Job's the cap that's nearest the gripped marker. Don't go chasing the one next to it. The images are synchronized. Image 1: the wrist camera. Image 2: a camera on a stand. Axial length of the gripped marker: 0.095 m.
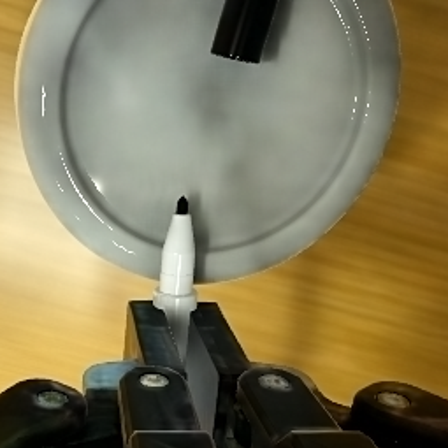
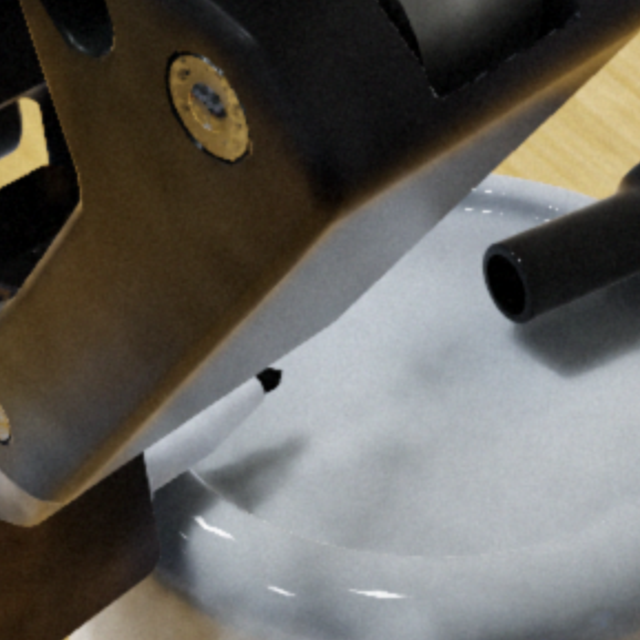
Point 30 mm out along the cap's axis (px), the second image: [275, 382]
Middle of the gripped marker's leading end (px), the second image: [282, 370]

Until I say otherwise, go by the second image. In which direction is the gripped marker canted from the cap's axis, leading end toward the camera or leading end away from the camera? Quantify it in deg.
Away, 9°

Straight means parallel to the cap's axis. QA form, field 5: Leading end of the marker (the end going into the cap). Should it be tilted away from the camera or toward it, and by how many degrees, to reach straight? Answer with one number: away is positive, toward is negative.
-9°
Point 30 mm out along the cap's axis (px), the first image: [191, 207]
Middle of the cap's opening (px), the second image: [506, 284]
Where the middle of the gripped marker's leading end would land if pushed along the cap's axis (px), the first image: [222, 56]
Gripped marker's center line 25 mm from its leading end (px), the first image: [174, 307]
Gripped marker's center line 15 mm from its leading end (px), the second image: [171, 438]

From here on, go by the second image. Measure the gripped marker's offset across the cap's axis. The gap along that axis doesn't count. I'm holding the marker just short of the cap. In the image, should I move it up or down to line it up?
down

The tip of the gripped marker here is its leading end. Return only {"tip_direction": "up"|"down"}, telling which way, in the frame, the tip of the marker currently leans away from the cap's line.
{"tip_direction": "up"}

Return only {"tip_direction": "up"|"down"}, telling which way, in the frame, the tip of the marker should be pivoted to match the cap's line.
{"tip_direction": "down"}
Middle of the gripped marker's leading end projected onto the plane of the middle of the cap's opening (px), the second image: [494, 281]
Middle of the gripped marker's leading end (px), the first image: [183, 194]
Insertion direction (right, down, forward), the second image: [0.76, -0.31, 0.57]

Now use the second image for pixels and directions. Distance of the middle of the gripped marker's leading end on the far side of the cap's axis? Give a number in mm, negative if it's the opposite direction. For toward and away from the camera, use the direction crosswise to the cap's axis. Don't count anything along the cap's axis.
2

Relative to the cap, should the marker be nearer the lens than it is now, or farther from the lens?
Nearer
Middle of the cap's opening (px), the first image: [234, 59]

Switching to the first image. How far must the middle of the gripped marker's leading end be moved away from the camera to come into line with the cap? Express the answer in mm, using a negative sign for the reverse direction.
0
